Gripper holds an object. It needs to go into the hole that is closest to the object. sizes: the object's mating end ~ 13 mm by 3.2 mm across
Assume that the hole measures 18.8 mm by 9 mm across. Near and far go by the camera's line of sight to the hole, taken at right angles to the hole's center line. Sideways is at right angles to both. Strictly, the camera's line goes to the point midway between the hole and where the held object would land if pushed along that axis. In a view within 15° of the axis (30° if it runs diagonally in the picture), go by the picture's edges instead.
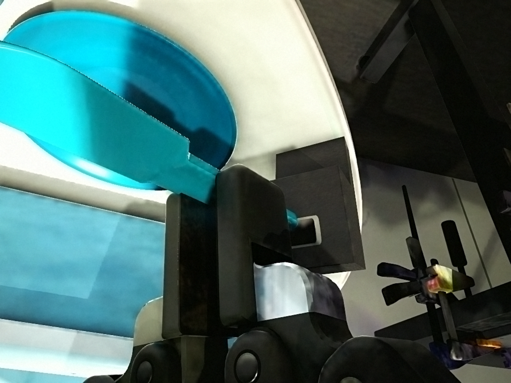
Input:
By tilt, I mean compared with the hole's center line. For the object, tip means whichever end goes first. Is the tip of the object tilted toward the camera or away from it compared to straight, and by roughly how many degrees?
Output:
Toward the camera, 13°
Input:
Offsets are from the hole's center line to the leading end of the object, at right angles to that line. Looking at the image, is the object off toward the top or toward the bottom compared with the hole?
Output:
It's off toward the top of the image.
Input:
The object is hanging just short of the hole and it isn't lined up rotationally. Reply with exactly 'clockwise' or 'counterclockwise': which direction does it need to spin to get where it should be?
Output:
clockwise
